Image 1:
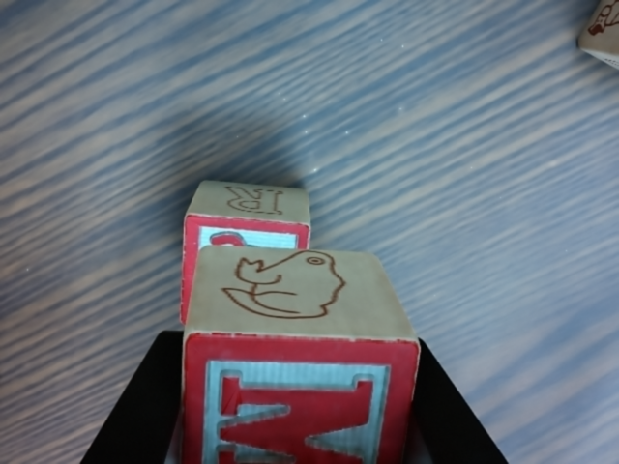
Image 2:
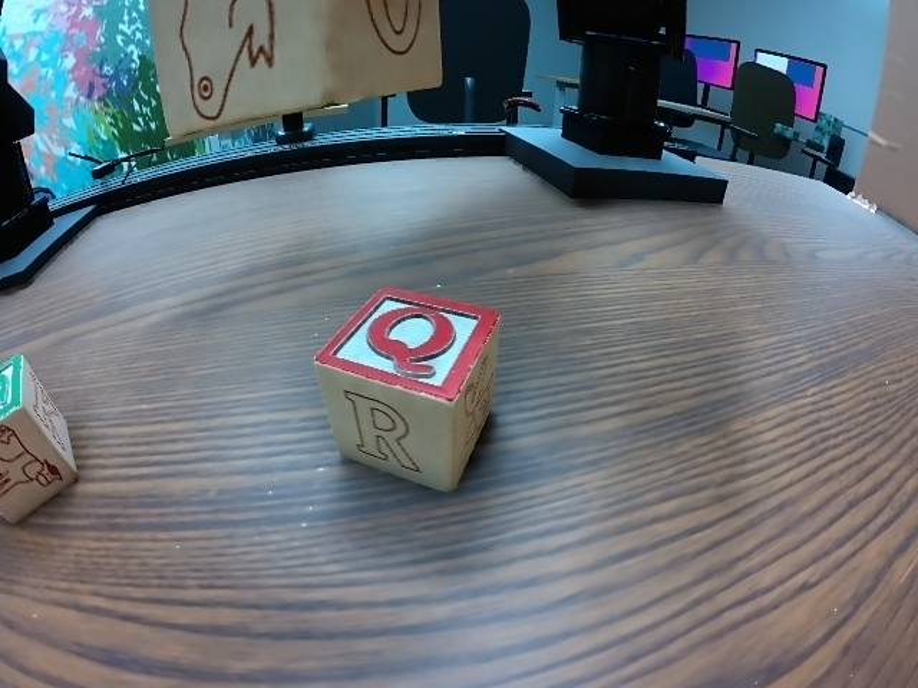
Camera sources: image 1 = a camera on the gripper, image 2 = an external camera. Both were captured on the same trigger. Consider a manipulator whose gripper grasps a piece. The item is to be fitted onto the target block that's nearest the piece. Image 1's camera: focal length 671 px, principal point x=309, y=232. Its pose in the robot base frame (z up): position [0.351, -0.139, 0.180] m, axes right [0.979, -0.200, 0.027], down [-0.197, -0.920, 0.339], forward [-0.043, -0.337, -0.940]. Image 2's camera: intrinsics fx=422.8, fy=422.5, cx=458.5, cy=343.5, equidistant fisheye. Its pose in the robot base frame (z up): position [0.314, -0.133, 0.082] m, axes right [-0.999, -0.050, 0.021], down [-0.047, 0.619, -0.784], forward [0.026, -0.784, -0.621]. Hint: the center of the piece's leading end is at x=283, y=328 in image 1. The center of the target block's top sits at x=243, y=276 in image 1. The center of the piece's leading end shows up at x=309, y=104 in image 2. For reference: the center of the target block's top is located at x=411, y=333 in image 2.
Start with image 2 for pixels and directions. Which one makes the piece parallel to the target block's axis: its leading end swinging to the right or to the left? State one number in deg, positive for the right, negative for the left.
-3
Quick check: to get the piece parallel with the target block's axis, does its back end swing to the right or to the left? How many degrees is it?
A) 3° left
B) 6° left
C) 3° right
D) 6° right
C
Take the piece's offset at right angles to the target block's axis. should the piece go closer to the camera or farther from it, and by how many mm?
farther from the camera, 4.7 mm
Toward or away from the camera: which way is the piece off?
Toward the camera
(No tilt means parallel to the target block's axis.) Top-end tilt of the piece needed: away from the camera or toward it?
The top end needs tilting 2° toward the camera.
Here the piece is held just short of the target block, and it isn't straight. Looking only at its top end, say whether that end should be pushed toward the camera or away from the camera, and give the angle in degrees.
Toward the camera, 2°
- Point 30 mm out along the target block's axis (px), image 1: x=234, y=337
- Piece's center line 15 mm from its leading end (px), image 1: x=288, y=375
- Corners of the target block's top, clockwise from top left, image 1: x=183, y=212, x=312, y=223, x=299, y=336, x=178, y=327
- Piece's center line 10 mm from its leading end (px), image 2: x=301, y=37
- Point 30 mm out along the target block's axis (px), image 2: x=404, y=189
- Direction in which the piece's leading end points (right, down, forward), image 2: [0.04, 0.80, 0.60]
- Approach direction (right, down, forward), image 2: [-0.02, 0.78, 0.62]
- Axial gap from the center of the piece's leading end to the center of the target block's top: 46.3 mm
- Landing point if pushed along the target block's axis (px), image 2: x=343, y=356
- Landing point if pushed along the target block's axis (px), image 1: x=285, y=235
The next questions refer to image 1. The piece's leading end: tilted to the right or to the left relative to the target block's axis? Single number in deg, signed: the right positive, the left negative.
-4
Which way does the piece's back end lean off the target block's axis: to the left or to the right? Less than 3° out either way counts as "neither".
Right
